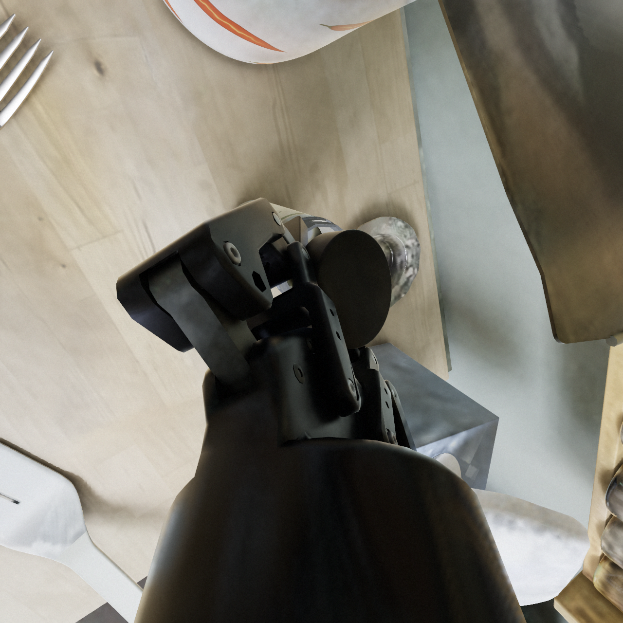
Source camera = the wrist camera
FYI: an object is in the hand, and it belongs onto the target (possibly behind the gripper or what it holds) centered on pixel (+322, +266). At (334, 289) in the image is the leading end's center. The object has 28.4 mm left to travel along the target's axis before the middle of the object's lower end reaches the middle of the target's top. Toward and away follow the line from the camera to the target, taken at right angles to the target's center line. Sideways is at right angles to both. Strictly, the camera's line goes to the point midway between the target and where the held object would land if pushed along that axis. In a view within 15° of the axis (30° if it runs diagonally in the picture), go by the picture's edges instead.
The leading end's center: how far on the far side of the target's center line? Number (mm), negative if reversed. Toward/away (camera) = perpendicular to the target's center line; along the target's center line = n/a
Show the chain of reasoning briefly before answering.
Leading end at (334, 289), target at (322, 266)
Gap along the axis ≈ 28.4 mm
Pushed straight on, it lands at (307, 273)
Its miss has a component of 9.8 px toward the camera
Scale that way ≈ 1.68 px/mm
Offset = 9.8 / 1.68 = 5.8 mm
=> -5.8
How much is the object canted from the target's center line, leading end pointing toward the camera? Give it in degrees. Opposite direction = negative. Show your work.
Leading end at (334, 289)
10 mm back along its center line: (351, 289)
If it were straight, that would be at (345, 296)
The difference has a component of 2.6 px away from the camera
At about 1.88 px/mm, that's 2.6 / 1.88 = 1.4 mm
Its back end leans asin(1.4 / 10) = 8° that way, so its leading end points toward the camera
=> 8
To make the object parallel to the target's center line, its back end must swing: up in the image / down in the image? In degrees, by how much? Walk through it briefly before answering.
Leading end at (334, 289)
10 mm back along its center line: (351, 289)
If it were straight, that would be at (345, 296)
The difference has a component of 8.6 px up in the image
At about 2.35 px/mm, that's 8.6 / 2.35 = 3.7 mm
Its back end leans asin(3.7 / 10) = 22° that way, so its leading end points down in the image
=> 22° down
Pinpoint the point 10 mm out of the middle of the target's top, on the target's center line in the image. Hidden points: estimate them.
(331, 271)
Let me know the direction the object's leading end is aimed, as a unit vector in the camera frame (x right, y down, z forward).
[-0.68, -0.04, 0.73]
